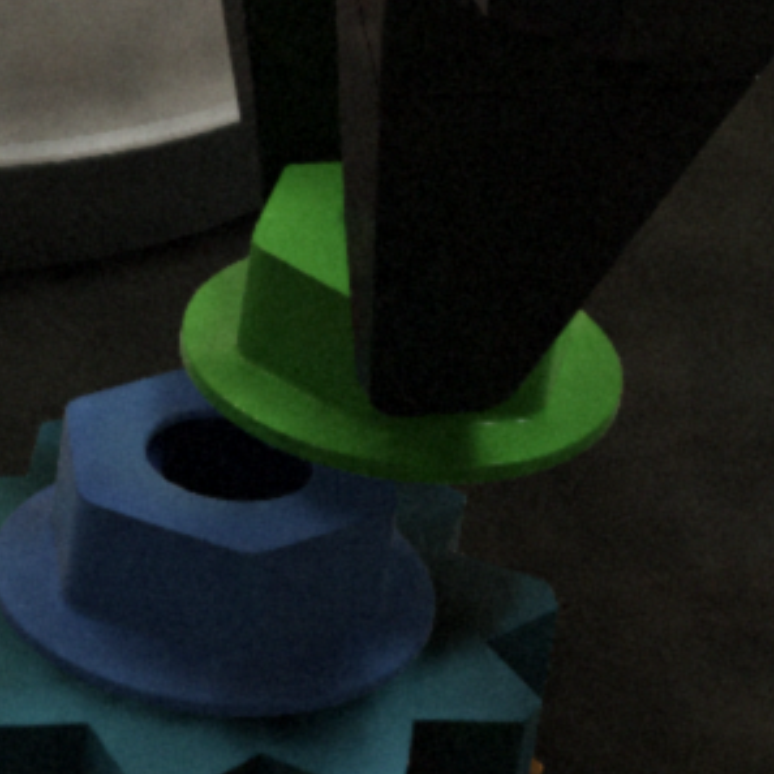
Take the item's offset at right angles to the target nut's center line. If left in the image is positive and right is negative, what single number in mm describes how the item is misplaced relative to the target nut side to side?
-11.9 mm

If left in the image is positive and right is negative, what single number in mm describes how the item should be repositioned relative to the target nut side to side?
+11.9 mm

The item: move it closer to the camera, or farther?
Closer

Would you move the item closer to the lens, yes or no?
Yes
